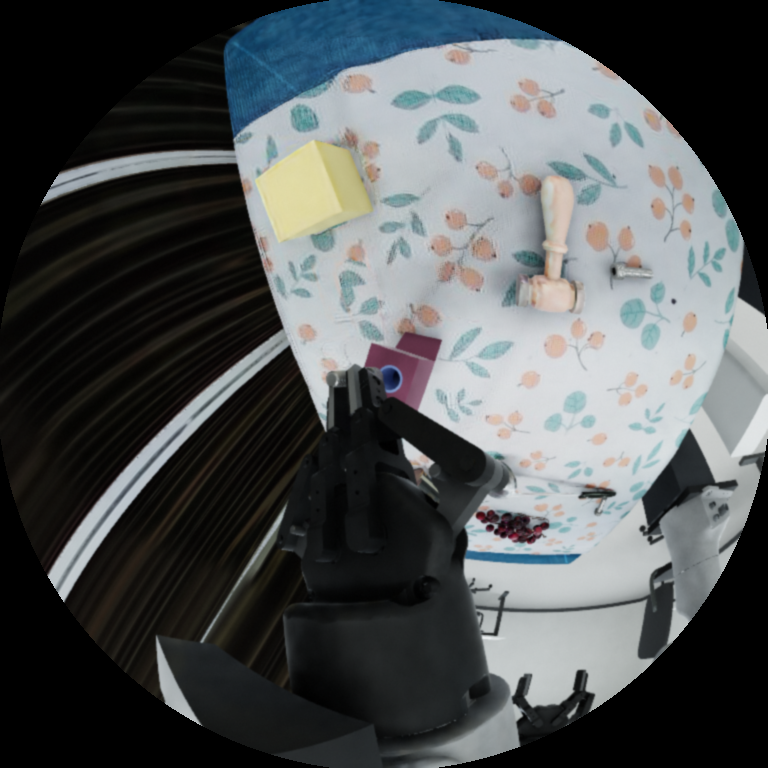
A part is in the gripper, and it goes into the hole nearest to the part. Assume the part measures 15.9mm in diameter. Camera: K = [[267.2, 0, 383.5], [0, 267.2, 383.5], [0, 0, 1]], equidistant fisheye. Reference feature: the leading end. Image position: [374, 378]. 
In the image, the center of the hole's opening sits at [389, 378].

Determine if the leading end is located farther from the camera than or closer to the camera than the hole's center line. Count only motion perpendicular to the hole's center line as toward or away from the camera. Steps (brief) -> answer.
Leading end at [374, 378], hole at [389, 378]
Gap along the axis ≈ 15.2 mm
Pushed straight in, it lands at [382, 377]
Its miss has a component of 6.4 px farther from the camera
Scale that way ≈ 1.18 px/mm
Offset = 6.4 / 1.18 = 5.4 mm
So: Farther
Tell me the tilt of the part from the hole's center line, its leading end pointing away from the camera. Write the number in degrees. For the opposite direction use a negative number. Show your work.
Leading end at [374, 378]
30 mm back along its center line: [350, 378]
If it were straight, that would be at [354, 379]
The difference has a component of 3.6 px farther from the camera
At about 1.36 px/mm, that's 3.6 / 1.36 = 2.6 mm
Its back end leans asin(2.6 / 30) = 5° that way, so its leading end points closer to the camera
So: -5
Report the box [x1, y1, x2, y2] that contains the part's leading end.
[365, 367, 384, 389]
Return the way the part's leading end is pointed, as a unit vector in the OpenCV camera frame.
[0.48, -0.03, 0.88]
